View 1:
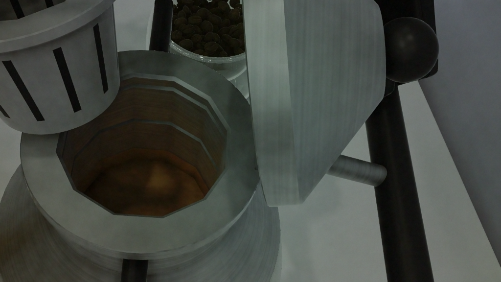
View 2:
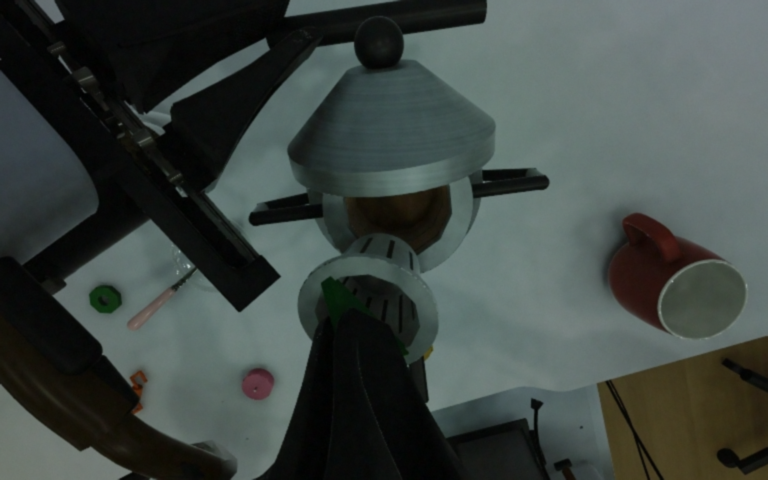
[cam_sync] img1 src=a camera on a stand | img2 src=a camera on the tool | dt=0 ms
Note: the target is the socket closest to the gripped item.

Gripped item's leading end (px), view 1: (59, 91)
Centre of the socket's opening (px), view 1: (147, 140)
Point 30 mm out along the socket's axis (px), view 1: (149, 72)
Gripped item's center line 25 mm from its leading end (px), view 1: (29, 16)
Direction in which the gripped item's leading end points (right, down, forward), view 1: [0.05, 0.68, 0.73]
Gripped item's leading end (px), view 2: (381, 265)
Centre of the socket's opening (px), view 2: (397, 206)
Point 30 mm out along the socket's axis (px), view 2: (400, 220)
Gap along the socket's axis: 4.8 mm
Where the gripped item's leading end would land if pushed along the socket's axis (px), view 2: (381, 262)
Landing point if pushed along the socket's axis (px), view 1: (61, 101)
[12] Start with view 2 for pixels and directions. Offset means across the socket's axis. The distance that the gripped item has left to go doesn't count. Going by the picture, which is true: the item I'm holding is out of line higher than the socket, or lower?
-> lower
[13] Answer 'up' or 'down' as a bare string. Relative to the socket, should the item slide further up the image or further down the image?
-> up
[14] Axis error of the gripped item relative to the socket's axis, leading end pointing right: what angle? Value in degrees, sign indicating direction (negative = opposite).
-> 8
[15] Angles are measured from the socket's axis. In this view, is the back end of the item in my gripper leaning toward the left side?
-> Yes
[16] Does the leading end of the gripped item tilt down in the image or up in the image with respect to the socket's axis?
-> Up
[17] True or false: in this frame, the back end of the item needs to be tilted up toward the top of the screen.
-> True
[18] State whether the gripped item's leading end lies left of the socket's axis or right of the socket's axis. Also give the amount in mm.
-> Left, 7.2 mm
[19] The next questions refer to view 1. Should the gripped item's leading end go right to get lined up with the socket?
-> Yes
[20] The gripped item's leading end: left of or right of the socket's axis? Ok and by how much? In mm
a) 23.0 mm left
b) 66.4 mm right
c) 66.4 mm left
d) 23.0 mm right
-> a
